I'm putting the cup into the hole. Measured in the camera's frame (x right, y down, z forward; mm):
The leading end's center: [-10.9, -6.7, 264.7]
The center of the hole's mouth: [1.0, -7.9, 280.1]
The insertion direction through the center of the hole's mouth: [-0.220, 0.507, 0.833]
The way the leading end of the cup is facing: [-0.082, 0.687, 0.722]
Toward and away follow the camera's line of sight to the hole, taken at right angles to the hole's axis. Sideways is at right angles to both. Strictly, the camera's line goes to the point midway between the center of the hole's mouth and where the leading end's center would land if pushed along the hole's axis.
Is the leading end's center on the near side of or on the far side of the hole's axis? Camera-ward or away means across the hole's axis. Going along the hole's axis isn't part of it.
near side

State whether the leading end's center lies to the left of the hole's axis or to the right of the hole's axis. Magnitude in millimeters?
left, 11 mm

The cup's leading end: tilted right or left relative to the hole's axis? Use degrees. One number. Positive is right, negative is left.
11

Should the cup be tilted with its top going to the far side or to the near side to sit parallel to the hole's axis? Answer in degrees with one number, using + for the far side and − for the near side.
-10
